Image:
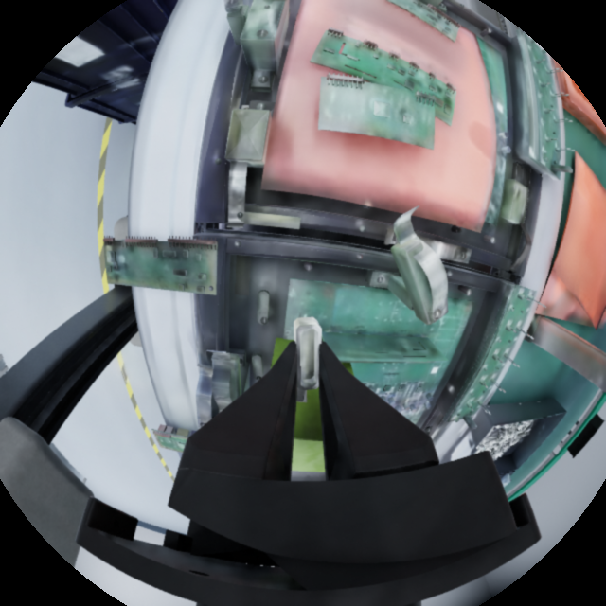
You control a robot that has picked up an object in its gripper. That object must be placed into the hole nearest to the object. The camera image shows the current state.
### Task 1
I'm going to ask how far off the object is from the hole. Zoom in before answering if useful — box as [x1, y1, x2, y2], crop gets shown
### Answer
[220, 290, 400, 470]
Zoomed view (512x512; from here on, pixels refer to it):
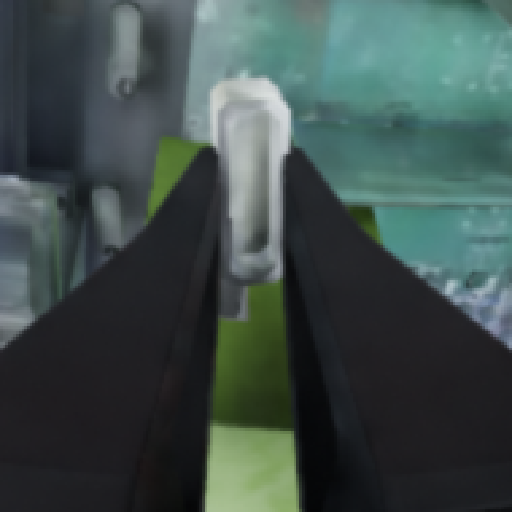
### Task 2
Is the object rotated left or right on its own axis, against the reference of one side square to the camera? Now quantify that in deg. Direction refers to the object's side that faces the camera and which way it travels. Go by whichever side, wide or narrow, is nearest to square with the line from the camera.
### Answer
10° right
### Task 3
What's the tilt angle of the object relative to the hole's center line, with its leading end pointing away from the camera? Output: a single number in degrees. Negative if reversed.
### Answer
-4
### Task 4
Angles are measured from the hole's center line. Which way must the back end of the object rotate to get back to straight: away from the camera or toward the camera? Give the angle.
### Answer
Toward the camera, 4°
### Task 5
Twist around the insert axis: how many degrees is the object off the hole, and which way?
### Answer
9°, counterclockwise
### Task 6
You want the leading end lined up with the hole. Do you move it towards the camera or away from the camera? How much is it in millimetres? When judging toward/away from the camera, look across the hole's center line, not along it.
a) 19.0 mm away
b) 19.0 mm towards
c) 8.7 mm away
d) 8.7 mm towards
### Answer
c
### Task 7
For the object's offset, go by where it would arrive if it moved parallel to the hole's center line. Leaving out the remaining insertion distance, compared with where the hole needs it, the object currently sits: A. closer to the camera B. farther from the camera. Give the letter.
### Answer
A
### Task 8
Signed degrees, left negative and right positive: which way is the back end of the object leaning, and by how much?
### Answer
-8°
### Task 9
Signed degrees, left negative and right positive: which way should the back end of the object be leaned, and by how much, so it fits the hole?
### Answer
+8°
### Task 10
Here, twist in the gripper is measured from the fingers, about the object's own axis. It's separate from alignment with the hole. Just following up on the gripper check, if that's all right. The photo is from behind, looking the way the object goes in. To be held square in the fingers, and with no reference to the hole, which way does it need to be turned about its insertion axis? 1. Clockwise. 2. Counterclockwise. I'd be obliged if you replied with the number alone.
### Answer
1
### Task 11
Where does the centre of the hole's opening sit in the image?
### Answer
(215, 296)
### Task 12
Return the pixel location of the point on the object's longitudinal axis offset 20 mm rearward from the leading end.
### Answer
(249, 174)
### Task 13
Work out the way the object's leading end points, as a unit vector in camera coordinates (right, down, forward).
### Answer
[0.01, 0.95, 0.32]
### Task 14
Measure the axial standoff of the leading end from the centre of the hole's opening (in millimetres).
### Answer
17.3
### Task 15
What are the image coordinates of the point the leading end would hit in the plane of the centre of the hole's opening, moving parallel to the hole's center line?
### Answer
(236, 330)
